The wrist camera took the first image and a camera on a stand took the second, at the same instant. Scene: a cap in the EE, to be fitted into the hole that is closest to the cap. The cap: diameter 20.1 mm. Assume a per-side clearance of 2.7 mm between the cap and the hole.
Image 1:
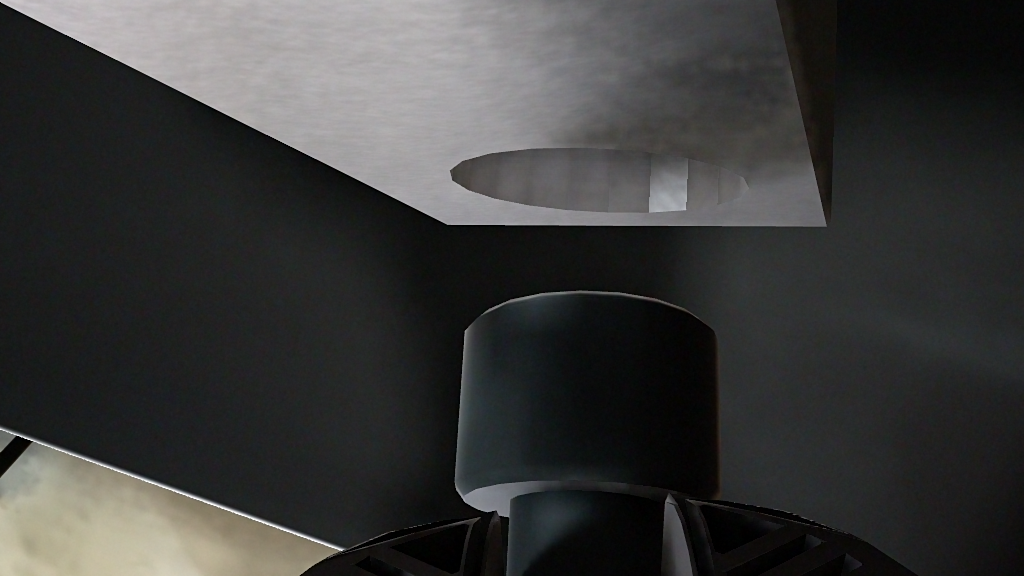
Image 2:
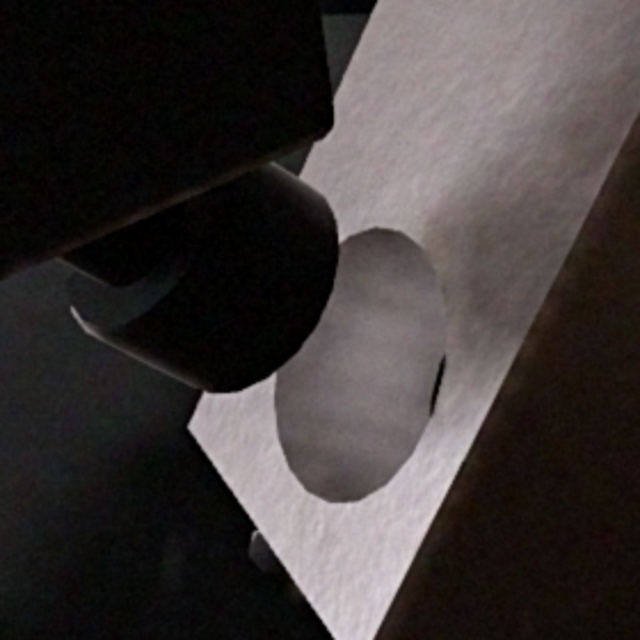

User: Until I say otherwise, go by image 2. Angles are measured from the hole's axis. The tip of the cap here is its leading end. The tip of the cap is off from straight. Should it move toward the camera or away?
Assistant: toward

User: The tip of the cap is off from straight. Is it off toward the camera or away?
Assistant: away

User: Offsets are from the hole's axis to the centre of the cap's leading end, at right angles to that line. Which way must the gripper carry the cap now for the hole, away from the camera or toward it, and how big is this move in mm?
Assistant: Away from the camera, 2.8 mm.

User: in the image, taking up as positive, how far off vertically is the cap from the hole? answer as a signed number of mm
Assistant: +4.2 mm

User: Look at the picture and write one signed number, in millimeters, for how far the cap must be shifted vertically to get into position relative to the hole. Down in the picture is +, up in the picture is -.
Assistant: +4.2 mm

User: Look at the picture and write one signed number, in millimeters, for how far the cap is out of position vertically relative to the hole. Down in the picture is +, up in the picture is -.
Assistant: -4.2 mm

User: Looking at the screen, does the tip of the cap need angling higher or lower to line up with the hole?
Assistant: Higher
